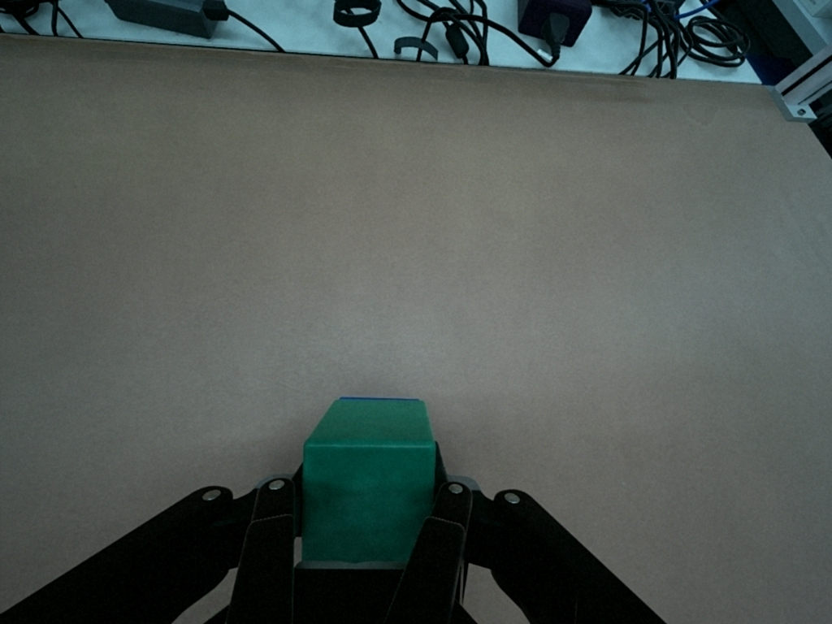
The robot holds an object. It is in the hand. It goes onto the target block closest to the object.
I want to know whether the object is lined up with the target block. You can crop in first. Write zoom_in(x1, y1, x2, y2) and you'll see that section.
zoom_in(260, 360, 470, 570)
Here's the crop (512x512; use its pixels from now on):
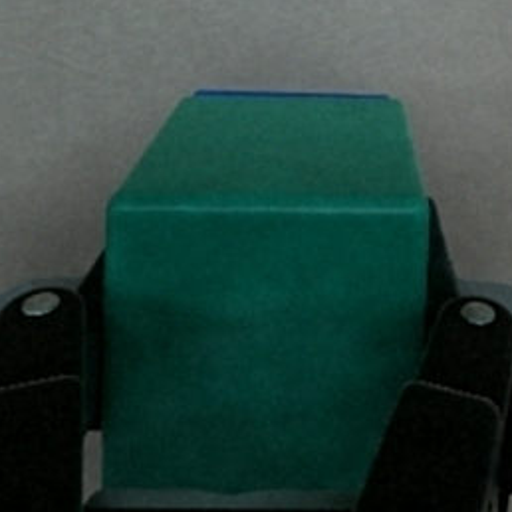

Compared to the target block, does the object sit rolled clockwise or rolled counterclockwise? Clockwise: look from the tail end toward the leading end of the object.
Counterclockwise

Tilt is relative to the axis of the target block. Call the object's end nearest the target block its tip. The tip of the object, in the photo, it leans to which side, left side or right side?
right

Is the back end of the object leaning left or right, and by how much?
Left, 6.2°

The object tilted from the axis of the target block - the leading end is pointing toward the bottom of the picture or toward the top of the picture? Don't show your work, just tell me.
Up

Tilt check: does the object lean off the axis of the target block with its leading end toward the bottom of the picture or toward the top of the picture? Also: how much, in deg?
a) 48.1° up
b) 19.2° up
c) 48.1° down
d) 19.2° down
b

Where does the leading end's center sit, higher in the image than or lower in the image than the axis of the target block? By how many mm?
0.1 mm lower

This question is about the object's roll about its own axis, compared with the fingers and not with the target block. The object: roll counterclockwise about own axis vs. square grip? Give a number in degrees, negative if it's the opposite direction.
1.0

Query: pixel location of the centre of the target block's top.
(288, 198)

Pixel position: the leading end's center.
(290, 205)

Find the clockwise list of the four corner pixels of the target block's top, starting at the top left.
(191, 90), (393, 95), (389, 311), (169, 315)

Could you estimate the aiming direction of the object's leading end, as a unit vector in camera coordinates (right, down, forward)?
[-0.05, -0.03, 1.00]

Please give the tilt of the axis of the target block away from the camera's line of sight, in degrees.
6.5

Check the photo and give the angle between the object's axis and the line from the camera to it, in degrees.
25.8

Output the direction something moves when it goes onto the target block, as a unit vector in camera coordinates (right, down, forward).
[-0.16, 0.30, 0.94]

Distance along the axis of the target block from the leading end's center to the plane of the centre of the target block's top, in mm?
Hard to tell when looking along the axis: roughly 0 to 18 mm. A side view would settle it.

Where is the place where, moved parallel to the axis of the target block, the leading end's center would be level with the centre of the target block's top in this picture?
(287, 198)

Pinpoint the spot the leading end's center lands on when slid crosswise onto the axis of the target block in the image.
(291, 204)
